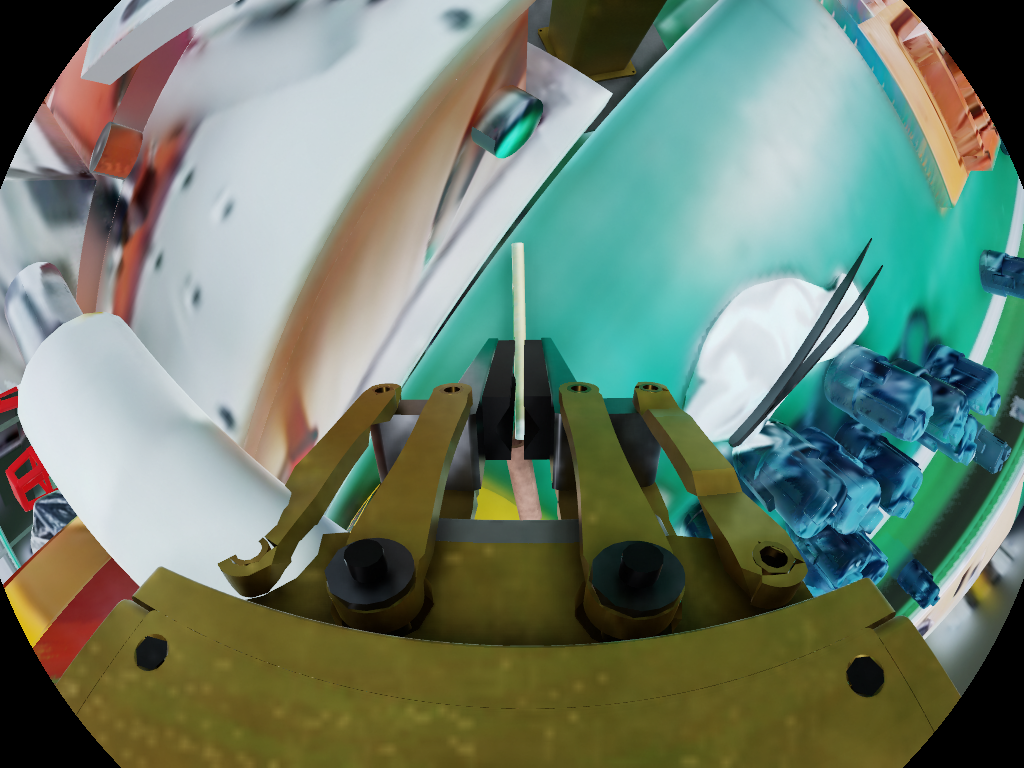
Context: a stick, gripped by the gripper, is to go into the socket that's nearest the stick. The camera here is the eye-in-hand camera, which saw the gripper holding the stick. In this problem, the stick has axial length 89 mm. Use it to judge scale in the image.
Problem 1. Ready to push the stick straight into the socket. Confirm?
Not yet. Swing the stick's back end 9° left and 6° towards the camera, pivoting on its leading end. Move the stick 2.8 mm left and 1.6 mm towards the camera. Then push it straight in.

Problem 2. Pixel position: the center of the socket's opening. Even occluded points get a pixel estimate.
(515, 442)

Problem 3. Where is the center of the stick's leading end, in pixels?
(521, 438)

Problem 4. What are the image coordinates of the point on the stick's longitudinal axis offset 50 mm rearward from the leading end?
(519, 330)

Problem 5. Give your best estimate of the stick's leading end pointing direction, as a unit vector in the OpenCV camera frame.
[0.02, 0.98, 0.21]

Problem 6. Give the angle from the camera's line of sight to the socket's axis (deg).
63°

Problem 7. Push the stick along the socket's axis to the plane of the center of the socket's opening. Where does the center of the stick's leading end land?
(521, 439)

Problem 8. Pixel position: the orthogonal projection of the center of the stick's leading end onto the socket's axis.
(515, 440)
